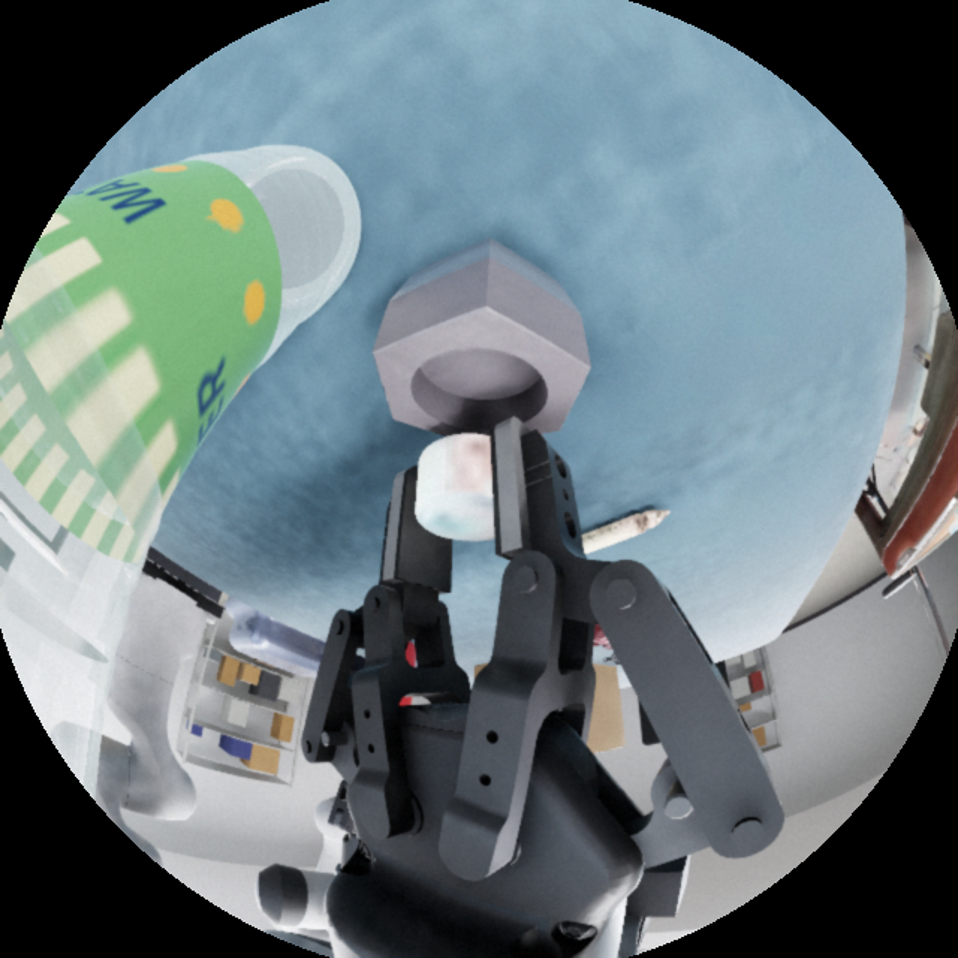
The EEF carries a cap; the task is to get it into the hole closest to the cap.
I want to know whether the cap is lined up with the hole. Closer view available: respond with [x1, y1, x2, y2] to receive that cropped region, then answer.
[310, 260, 610, 560]
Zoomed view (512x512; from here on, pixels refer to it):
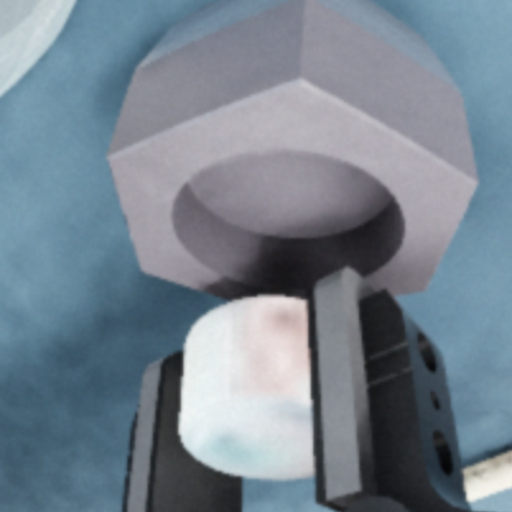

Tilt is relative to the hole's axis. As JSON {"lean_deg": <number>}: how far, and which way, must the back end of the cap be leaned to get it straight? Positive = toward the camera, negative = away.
{"lean_deg": -10}

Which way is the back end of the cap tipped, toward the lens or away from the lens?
Toward the lens

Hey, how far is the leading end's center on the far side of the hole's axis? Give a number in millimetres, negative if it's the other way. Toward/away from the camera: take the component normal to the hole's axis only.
+23.9

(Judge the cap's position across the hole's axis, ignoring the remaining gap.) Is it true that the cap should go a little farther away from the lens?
No

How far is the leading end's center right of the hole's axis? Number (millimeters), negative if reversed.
-1.0

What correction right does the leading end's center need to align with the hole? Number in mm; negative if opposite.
+1.0

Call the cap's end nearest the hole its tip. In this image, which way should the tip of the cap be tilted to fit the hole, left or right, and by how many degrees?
Right, 2 degrees

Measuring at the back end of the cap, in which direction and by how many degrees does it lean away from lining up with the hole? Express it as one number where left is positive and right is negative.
-2°
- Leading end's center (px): (273, 348)
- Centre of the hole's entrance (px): (288, 231)
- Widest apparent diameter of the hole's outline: 234 px
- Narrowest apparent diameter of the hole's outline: 140 px
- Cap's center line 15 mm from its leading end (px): (271, 422)
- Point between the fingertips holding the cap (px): (271, 371)
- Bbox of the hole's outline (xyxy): [171, 149, 405, 290]
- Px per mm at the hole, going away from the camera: 3.8
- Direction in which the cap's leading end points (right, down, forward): [0.01, -0.84, 0.54]
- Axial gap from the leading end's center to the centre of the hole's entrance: 8.9 mm
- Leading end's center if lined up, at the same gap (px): (284, 280)
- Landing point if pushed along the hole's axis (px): (276, 305)
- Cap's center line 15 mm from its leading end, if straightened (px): (268, 428)
